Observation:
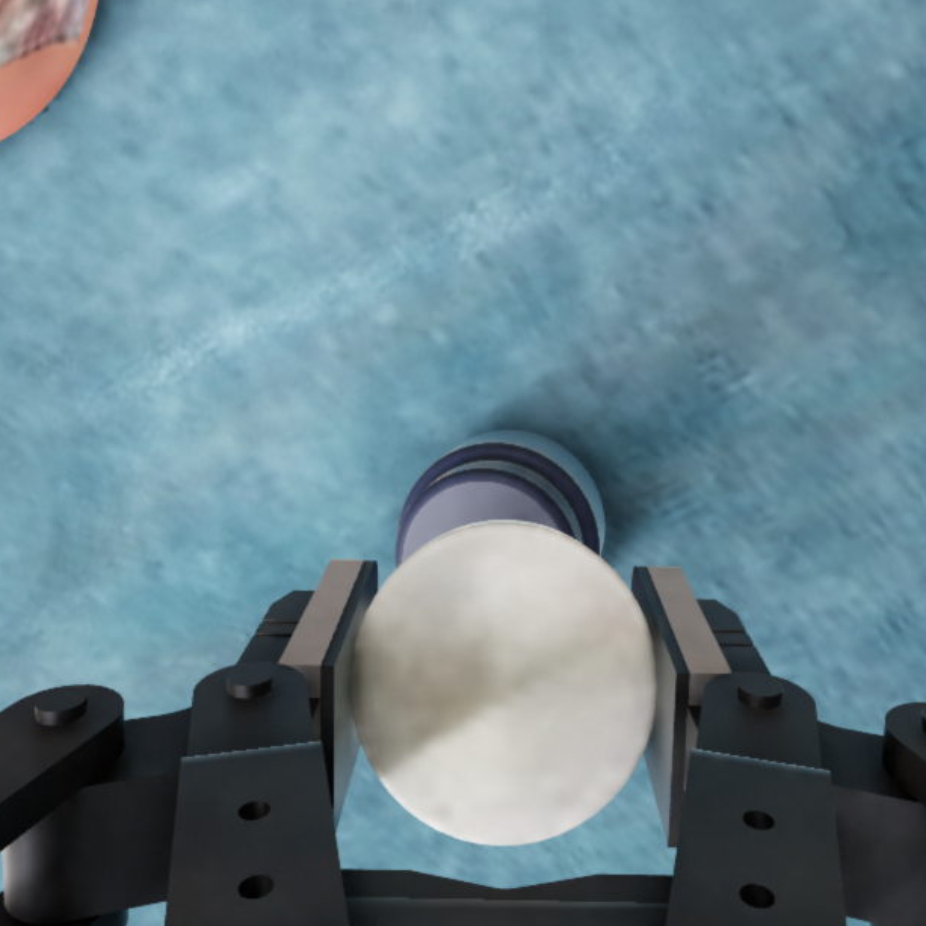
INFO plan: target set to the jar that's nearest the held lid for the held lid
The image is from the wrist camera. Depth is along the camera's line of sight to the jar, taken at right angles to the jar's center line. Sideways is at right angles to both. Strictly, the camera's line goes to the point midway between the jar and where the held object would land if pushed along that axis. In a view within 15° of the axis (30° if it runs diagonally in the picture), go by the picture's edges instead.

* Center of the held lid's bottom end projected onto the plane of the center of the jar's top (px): (540, 581)
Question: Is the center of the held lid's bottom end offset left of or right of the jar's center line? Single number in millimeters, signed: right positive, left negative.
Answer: 10
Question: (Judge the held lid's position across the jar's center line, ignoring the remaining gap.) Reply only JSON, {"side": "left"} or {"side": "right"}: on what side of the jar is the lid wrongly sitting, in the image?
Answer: {"side": "right"}
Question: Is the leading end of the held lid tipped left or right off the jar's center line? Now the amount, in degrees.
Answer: Left, 3°
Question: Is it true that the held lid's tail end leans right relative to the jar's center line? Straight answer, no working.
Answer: Yes
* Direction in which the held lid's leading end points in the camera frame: [-0.01, 0.17, 0.98]
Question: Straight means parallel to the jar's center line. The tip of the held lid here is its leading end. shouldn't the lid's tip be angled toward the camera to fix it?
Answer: yes
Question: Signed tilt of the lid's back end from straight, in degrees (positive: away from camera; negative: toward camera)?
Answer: -15°
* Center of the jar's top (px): (483, 564)
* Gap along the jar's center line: 39 mm
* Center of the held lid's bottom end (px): (504, 664)
